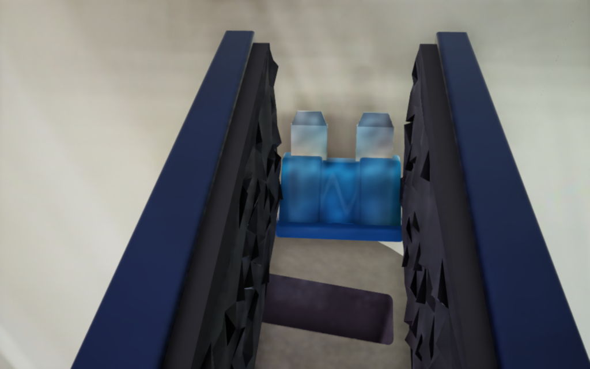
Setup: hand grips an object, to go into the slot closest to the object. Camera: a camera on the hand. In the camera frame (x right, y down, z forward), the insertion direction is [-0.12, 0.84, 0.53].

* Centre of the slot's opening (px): (315, 305)
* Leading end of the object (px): (339, 232)
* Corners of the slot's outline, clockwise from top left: (246, 269), (392, 295), (393, 345), (231, 316)
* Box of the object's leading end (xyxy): [274, 221, 403, 243]
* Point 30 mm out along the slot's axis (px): (346, 138)
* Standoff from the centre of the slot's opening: 12.3 mm
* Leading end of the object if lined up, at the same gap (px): (326, 244)
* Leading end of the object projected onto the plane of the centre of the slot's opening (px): (327, 292)

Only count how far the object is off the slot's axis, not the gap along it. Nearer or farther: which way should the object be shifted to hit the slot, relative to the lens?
Nearer

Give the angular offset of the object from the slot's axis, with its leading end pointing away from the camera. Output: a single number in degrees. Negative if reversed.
-8

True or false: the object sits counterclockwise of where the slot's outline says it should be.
True.

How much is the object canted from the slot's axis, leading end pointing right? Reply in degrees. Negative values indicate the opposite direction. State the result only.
8

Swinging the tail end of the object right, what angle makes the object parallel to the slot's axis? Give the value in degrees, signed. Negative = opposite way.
8
